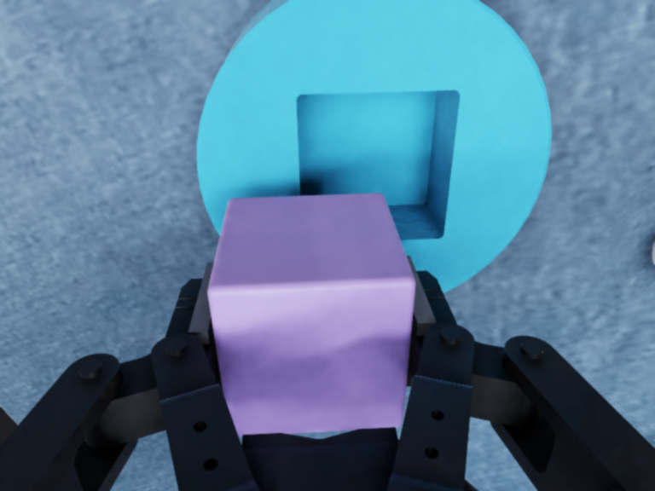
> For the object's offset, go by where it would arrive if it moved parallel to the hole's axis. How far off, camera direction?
18.7 mm too far from the camera.
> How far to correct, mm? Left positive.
-29.0 mm
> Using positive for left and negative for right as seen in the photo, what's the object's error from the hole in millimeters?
+29.0 mm
